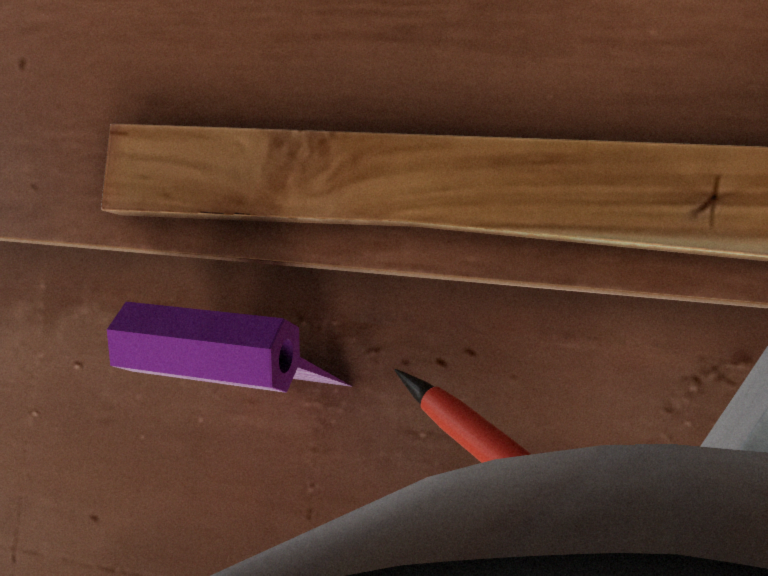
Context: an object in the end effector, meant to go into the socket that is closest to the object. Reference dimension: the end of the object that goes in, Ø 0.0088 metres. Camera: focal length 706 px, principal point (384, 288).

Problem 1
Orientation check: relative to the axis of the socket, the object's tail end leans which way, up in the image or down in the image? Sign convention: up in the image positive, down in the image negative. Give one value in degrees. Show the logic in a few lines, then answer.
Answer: Leading end at (395, 369)
30 mm back along its center line: (475, 434)
If it were straight, that would be at (505, 383)
The difference has a component of 52.9 px down in the image
At about 3.95 px/mm, that's 52.9 / 3.95 = 13.4 mm
Its tail end leans asin(13.4 / 30) = 27° that way, so its leading end points up in the image
Answer: -27
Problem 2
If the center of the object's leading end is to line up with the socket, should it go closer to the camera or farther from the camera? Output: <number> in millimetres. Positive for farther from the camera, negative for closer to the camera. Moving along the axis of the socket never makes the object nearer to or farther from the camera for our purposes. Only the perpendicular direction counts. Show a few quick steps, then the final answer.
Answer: Leading end at (395, 369), socket at (286, 356)
Gap along the axis ≈ 31.7 mm
Pushed straight in, it lands at (288, 356)
Its miss has a component of 2.1 px farther from the camera
Scale that way ≈ 1.37 px/mm
Offset = 2.1 / 1.37 = 1.5 mm
Answer: -1.5
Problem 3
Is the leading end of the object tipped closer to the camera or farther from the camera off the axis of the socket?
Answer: farther
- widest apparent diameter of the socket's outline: 35 px
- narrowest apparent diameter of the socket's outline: 13 px
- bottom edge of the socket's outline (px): (283, 373)
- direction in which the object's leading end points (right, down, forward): [-0.66, -0.47, 0.59]
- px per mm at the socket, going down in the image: 3.5
